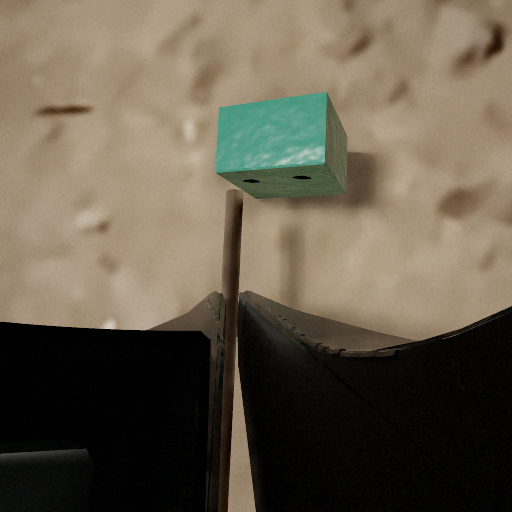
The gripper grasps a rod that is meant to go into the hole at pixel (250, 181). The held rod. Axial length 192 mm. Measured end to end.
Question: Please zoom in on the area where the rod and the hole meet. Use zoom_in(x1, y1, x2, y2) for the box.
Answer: zoom_in(140, 160, 320, 340)
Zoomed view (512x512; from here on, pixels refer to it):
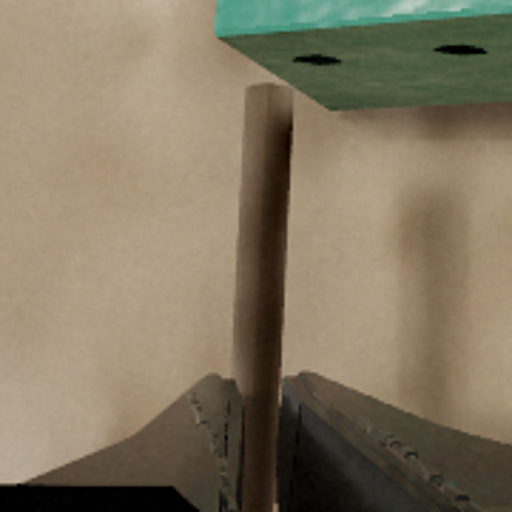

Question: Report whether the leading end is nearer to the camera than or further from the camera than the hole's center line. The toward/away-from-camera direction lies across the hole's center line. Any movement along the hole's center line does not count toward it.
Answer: nearer

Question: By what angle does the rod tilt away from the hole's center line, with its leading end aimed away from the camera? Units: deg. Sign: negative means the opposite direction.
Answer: -1

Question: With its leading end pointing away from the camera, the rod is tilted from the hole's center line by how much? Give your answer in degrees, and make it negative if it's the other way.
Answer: -1

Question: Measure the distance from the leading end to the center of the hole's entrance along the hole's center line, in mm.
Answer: 6

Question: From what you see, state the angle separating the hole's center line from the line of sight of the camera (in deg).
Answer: 74

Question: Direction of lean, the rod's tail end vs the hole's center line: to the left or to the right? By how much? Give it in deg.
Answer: 0 degrees

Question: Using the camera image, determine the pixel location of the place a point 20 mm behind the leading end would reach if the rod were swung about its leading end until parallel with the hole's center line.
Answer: (260, 293)

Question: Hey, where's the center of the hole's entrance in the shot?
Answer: (315, 60)

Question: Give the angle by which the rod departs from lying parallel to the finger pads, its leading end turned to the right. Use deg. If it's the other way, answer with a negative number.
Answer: +3

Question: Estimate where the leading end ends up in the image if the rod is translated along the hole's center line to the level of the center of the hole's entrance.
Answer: (274, 31)

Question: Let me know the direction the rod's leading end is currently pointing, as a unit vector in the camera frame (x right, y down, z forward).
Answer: [0.05, -0.99, 0.10]

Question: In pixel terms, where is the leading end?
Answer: (271, 86)

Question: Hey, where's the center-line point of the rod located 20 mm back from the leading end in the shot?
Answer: (260, 293)
